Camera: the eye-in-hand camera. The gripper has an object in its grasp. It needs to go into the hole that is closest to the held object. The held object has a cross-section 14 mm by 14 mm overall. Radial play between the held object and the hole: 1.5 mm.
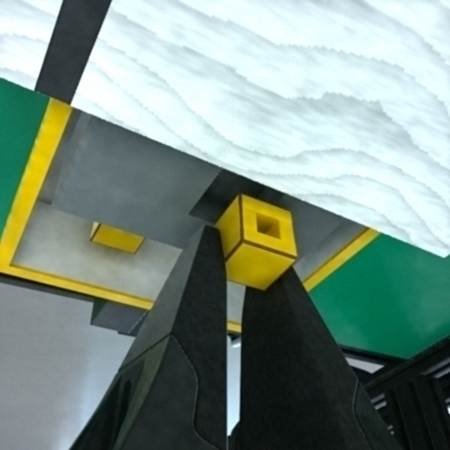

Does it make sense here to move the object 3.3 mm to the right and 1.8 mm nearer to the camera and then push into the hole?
No. That move goes the wrong way. Roll the object 2 degrees clockwise, as seen from its tail end. Move the object 3.3 mm to the left and 1.8 mm nearer to the camera. Then guide it straight in.

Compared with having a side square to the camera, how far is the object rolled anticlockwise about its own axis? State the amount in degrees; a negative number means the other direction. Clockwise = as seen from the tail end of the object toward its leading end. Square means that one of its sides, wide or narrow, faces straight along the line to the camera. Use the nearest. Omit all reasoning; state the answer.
-33

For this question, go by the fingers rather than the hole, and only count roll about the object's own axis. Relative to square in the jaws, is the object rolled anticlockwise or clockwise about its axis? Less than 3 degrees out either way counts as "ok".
ok

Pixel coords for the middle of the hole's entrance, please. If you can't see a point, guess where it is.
(235, 204)

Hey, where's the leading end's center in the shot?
(250, 219)

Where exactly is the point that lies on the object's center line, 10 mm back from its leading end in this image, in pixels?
(253, 253)

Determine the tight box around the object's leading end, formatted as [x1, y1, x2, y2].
[211, 191, 292, 244]

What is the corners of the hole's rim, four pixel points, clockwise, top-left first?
(222, 168), (285, 193), (247, 235), (187, 214)

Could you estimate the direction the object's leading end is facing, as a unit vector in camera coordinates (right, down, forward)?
[-0.02, -0.75, 0.66]

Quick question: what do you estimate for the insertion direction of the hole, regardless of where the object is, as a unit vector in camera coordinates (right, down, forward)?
[-0.04, -0.75, 0.66]

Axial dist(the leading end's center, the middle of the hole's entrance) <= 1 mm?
no

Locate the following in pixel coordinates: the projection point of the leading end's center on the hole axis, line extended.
(236, 216)

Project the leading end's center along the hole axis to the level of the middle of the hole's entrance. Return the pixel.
(249, 208)

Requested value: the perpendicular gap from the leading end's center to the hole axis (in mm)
3.7 mm
